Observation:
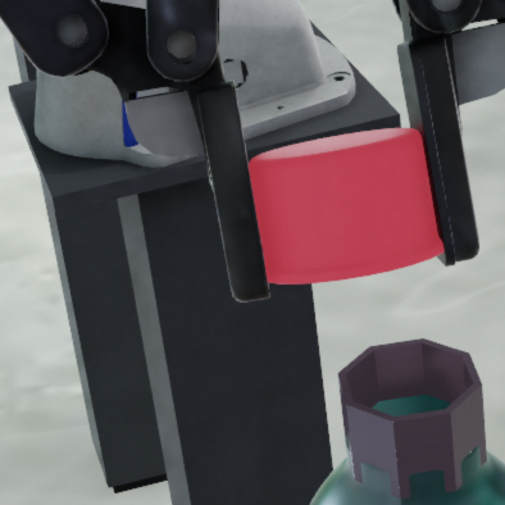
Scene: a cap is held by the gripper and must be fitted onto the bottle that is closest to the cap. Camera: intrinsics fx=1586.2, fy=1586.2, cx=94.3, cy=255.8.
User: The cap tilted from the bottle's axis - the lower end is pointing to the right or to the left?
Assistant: Right
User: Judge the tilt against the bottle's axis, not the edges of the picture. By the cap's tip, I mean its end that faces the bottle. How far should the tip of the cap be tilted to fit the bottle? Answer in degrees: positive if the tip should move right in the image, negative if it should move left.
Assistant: -5°
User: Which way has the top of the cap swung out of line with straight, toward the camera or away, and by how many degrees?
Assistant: Away from the camera, 21°
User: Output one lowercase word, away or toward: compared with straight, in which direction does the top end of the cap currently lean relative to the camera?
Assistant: away
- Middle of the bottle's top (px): [407, 377]
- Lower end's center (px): [353, 262]
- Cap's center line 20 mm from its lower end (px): [333, 148]
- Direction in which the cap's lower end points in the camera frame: [0.19, 0.97, 0.13]
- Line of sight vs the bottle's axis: 55°
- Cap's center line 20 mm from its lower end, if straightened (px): [343, 159]
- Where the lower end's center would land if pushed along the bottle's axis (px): [365, 383]
